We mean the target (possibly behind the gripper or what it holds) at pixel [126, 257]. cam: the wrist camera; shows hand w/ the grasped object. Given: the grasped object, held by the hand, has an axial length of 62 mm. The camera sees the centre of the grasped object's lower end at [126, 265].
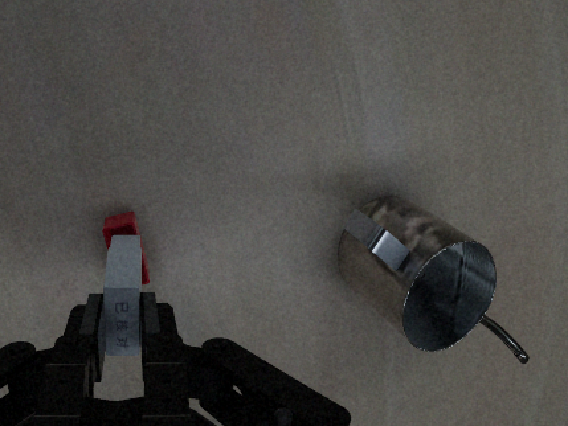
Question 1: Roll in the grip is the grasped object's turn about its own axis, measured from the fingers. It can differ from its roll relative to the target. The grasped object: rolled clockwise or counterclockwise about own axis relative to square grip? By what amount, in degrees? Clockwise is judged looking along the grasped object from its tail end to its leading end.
clockwise, 1.2°
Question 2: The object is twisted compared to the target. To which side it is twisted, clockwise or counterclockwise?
Clockwise
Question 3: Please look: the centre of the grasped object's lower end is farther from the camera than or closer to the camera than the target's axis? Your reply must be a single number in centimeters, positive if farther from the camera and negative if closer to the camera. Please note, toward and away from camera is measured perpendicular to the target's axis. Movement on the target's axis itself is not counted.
+0.33
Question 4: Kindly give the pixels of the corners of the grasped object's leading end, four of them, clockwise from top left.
[111, 235], [140, 235], [140, 293], [113, 293]
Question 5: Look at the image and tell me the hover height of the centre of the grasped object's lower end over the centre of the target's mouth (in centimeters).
0.36 cm
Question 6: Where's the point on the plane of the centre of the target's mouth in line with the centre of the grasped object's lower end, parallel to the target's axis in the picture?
[126, 262]
